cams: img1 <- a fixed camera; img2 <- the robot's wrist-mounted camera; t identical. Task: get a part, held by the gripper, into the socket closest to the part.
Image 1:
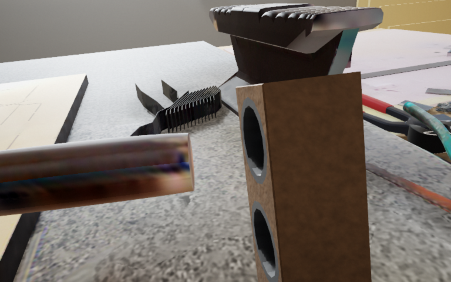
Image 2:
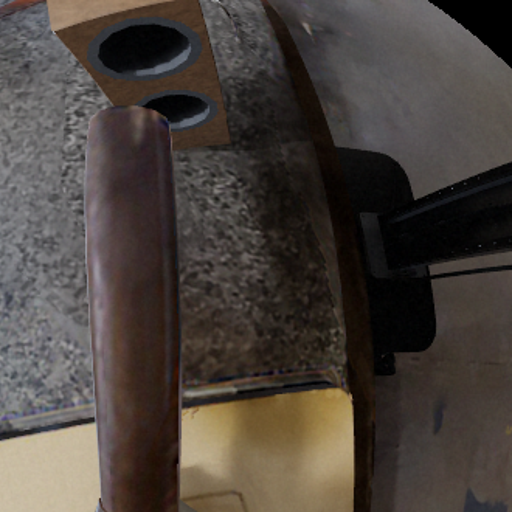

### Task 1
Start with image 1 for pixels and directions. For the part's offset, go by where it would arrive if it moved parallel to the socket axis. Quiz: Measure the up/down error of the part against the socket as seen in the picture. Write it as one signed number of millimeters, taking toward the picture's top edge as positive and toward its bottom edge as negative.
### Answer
-4.7 mm

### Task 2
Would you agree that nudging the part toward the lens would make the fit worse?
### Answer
No

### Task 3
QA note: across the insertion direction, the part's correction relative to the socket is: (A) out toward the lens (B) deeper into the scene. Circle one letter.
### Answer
A

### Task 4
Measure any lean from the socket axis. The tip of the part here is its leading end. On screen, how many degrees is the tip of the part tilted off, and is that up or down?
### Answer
3°, down

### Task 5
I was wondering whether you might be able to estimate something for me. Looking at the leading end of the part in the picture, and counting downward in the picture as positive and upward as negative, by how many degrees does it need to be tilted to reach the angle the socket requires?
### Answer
-3°

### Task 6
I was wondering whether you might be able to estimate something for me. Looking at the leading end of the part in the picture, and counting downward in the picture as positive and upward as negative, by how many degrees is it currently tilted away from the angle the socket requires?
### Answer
+3°

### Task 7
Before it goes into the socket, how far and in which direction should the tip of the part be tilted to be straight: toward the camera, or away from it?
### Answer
6° away from the camera
